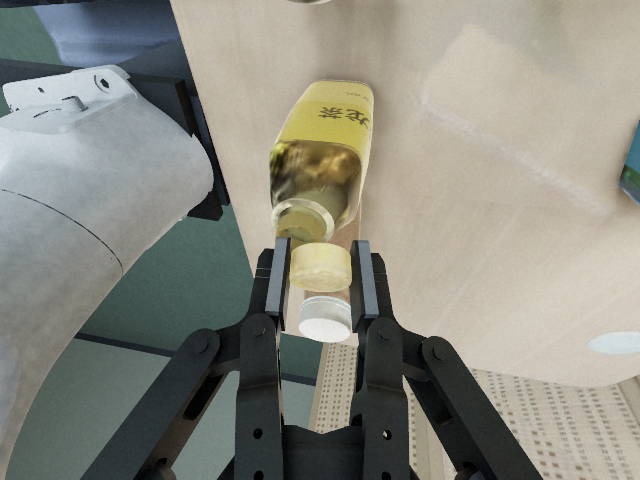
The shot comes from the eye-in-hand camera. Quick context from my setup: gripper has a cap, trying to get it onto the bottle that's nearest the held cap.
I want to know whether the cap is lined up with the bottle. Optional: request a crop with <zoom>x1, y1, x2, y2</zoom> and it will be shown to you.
<zoom>240, 170, 410, 340</zoom>
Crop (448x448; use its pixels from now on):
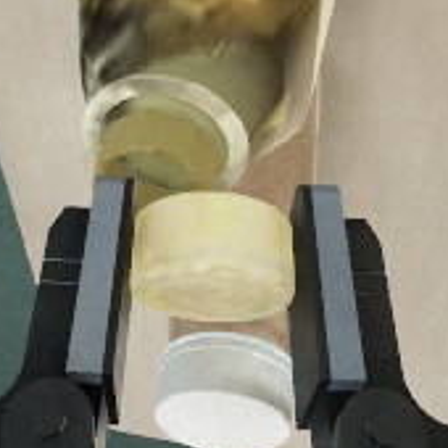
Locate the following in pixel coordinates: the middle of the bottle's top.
x=150, y=190
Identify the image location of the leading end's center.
x=211, y=226
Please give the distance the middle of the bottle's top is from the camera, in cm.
14.1 cm
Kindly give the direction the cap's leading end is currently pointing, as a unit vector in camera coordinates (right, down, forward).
[0.04, -0.87, 0.49]
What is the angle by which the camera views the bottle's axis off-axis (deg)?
49
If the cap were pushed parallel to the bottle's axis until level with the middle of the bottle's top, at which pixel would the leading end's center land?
x=218, y=200
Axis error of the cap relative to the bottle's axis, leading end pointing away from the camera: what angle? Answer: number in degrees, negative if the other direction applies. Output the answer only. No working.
-12
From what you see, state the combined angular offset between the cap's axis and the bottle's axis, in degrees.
16
